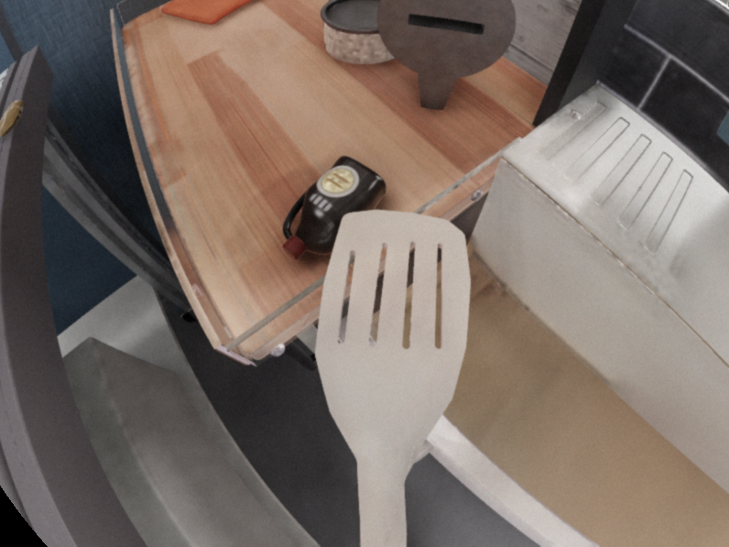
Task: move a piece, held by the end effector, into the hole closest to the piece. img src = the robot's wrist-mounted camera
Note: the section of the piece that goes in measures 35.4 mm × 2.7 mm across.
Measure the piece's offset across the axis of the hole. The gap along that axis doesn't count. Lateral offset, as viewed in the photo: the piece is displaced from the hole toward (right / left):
Left

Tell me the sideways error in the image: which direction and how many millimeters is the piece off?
Left, 8.7 mm

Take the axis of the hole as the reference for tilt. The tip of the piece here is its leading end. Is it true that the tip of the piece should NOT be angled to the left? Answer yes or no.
yes

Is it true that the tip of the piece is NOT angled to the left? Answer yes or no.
no

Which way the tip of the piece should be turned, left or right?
It should be turned to the right.

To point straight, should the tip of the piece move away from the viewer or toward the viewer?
toward
